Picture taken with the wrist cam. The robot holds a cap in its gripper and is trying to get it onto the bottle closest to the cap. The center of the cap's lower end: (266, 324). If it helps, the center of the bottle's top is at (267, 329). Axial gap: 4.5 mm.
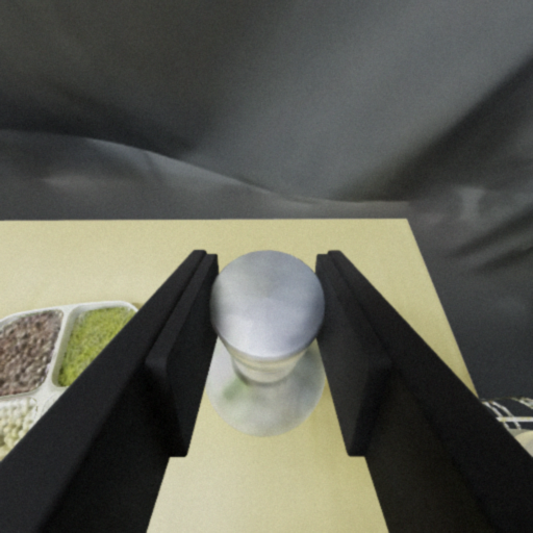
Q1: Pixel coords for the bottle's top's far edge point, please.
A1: (269, 292)
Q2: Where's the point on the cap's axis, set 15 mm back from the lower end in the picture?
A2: (267, 307)
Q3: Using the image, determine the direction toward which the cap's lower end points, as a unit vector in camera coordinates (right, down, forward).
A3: [-0.01, 0.49, 0.87]
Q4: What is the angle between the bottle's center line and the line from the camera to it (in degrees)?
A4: 17
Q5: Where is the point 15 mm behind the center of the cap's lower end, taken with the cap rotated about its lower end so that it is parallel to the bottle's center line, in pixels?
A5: (267, 306)
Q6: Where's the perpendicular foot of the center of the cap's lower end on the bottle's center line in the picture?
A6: (267, 325)
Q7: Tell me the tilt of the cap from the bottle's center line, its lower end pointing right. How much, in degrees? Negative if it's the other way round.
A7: 0
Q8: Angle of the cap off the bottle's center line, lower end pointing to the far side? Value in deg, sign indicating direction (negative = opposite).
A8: 2
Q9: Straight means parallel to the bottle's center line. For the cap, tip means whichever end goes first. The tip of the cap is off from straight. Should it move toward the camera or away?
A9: toward
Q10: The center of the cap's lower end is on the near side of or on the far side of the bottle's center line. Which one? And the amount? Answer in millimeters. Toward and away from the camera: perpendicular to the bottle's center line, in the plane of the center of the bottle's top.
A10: 0.3 mm to the far side
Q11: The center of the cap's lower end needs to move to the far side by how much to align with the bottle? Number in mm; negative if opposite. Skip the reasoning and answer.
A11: -0.3
